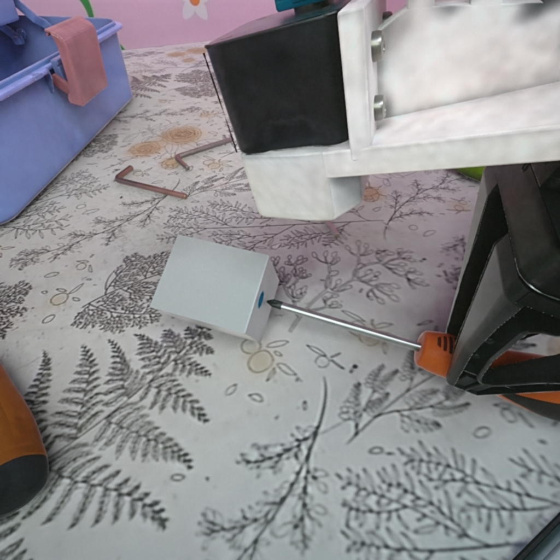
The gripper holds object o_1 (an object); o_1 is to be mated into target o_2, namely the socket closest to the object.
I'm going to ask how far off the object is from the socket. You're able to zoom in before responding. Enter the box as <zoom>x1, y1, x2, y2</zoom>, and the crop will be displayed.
<zoom>240, 250, 340, 350</zoom>
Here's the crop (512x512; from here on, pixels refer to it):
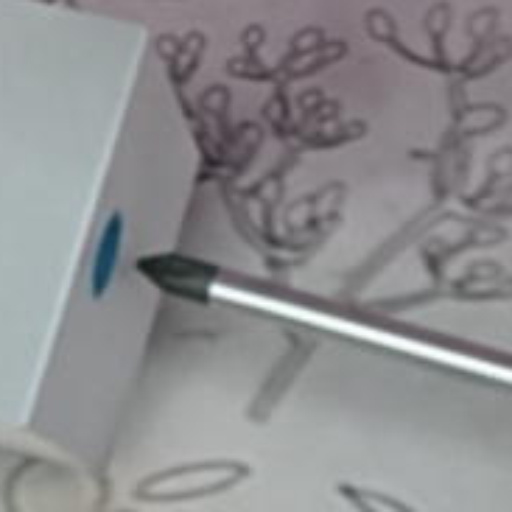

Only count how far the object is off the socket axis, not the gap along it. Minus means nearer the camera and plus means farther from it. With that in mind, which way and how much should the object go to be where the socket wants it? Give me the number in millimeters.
-11.4 mm

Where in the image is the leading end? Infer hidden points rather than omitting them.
(136, 262)

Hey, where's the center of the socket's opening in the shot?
(107, 254)

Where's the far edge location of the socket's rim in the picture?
(115, 256)

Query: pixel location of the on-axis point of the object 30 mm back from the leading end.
(447, 357)

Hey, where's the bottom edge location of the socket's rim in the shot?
(97, 290)

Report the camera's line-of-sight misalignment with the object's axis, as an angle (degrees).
79°

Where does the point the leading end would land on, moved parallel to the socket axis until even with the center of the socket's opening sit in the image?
(134, 261)
